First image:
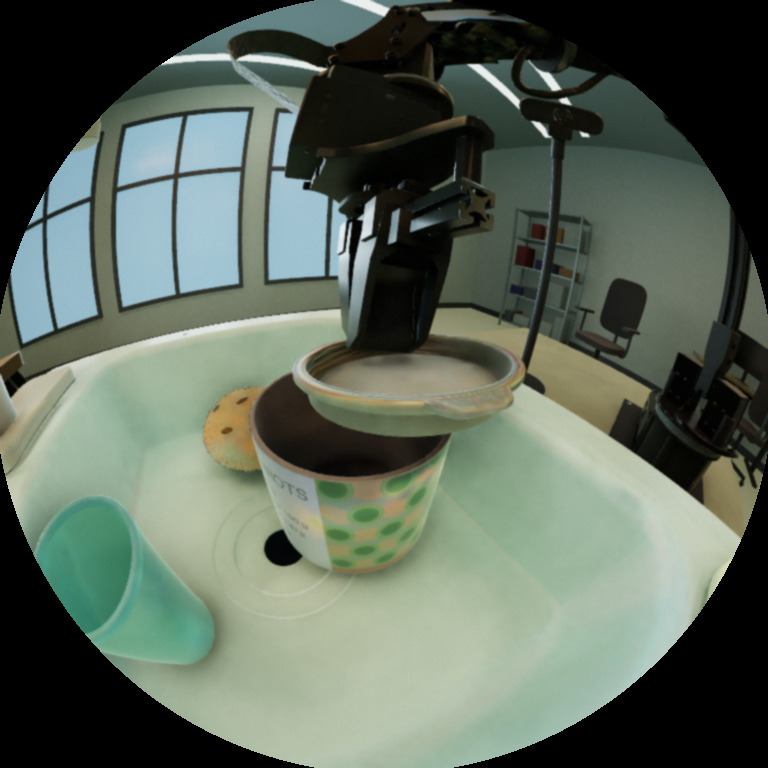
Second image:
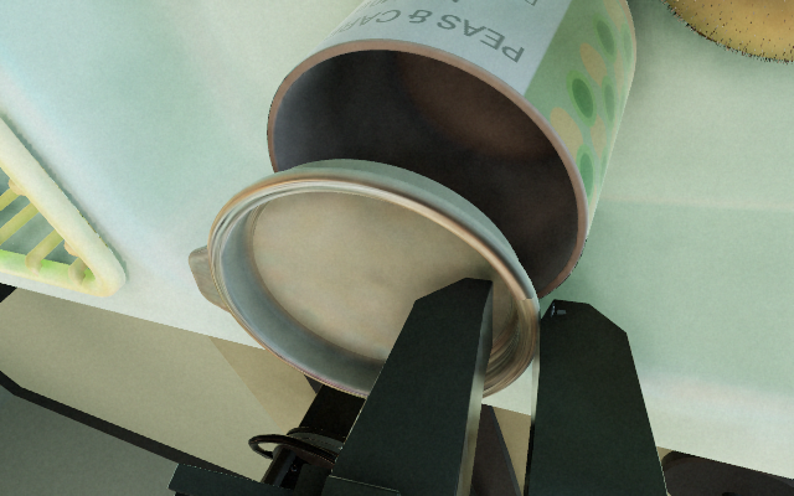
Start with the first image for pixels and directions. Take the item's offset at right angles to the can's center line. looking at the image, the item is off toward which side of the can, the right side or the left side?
the right side
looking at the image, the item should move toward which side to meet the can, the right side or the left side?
the left side
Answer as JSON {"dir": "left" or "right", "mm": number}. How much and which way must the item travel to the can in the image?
{"dir": "left", "mm": 16.7}
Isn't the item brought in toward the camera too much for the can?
No
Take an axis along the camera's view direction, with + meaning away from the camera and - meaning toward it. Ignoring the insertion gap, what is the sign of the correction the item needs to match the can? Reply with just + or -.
-
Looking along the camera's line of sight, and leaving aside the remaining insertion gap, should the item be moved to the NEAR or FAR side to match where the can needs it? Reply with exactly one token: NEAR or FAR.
NEAR
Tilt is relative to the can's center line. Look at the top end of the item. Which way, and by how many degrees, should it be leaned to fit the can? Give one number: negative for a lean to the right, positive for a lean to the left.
-6°
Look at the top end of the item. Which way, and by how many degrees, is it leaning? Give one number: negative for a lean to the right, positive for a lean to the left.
+6°
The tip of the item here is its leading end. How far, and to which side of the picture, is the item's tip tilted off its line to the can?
6° to the right
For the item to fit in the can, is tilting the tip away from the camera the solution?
Yes
